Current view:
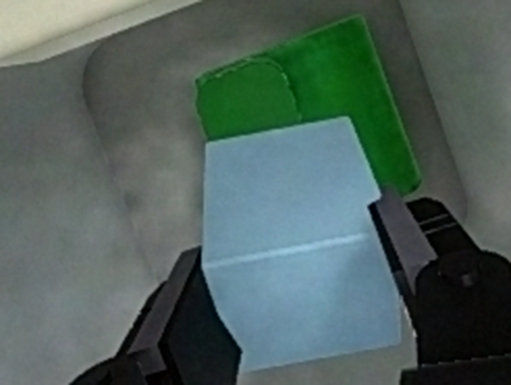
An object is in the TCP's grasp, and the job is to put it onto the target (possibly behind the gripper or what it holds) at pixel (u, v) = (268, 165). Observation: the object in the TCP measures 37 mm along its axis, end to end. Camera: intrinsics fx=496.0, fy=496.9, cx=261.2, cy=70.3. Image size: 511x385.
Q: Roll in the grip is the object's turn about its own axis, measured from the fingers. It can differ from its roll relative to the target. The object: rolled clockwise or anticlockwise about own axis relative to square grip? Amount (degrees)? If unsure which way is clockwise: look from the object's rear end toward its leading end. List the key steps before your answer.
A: Across its leading end, its midline runs from (219,193) to (354,168)
Square in the fingers, that would run from (223,202) to (352,159)
So it's rolled about 11° clockwise
=> clockwise, 11°
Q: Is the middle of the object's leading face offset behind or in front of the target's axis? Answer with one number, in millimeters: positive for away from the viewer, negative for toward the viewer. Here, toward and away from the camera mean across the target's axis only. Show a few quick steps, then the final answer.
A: Leading end at (286,181), target at (268,165)
Gap along the axis ≈ 17.1 mm
Pushed straight on, it lands at (284,163)
Its miss has a component of 0.8 px toward the viewer
Scale that way ≈ 3.3 px/mm
Offset = 0.8 / 3.3 = 0.2 mm
=> -0.2
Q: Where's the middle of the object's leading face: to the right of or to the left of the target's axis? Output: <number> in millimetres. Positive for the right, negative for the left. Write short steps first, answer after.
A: Leading end at (286,181), target at (268,165)
Gap along the axis ≈ 17.1 mm
Pushed straight on, it lands at (284,163)
Its miss has a component of 16.2 px to the right
Scale that way ≈ 3.36 px/mm
Offset = 16.2 / 3.36 = 4.8 mm
=> +4.8
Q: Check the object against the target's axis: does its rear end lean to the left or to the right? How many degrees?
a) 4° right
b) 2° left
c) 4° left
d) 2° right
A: a
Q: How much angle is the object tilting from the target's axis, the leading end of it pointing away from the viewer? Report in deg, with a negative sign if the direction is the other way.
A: -25
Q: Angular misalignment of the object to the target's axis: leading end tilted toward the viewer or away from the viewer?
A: toward
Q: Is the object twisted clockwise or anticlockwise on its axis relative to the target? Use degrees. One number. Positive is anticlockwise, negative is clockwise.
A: -10
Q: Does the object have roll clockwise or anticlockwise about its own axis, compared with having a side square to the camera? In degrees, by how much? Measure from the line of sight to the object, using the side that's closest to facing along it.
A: 0°
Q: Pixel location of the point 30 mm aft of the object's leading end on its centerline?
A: (304,278)
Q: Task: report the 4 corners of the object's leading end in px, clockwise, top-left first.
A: (204,141), (349,114), (359,216), (232,239)
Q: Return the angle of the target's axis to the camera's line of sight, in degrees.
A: 16°
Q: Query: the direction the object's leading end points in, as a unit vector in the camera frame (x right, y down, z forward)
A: [-0.08, -0.49, 0.87]
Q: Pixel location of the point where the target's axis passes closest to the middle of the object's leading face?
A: (268,183)
